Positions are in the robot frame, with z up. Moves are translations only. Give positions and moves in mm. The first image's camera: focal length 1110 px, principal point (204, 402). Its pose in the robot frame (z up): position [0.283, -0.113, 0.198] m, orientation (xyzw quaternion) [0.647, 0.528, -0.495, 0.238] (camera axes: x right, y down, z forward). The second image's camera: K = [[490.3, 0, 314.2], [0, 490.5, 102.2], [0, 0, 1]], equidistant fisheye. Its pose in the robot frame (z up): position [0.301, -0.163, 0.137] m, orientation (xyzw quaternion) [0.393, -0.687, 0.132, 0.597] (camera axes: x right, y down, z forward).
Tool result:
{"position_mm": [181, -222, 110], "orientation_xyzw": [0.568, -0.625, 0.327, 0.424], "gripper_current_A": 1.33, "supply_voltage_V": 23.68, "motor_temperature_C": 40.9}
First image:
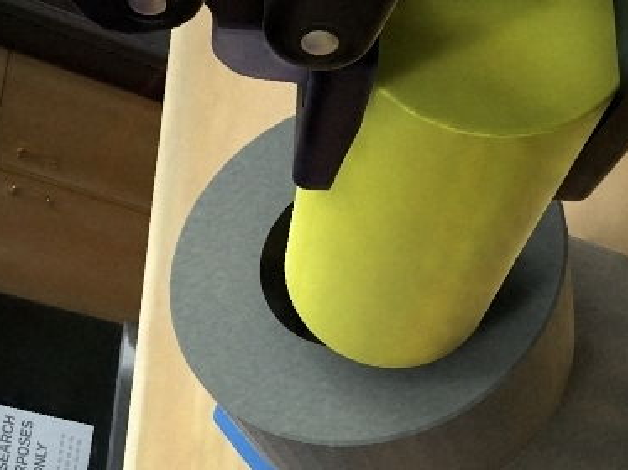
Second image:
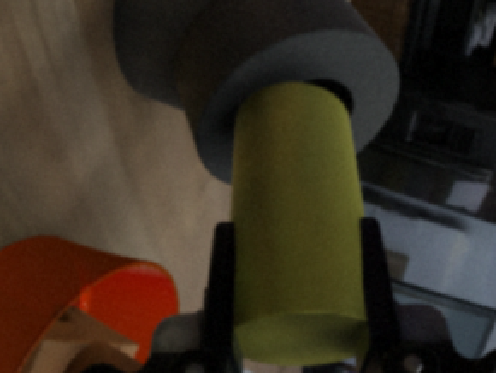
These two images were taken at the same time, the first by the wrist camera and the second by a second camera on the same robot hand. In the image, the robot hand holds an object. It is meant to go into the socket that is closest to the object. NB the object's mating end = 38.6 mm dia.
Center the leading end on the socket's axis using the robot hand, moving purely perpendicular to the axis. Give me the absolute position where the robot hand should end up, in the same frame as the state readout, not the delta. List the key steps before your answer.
Now at [181, -222, 110]
Move by [-9, -5, 5]
x: 181 - 9 = 172
y: -222 - 5 = -227
z: 110 + 5 = 115
Final answer: [172, -227, 115]
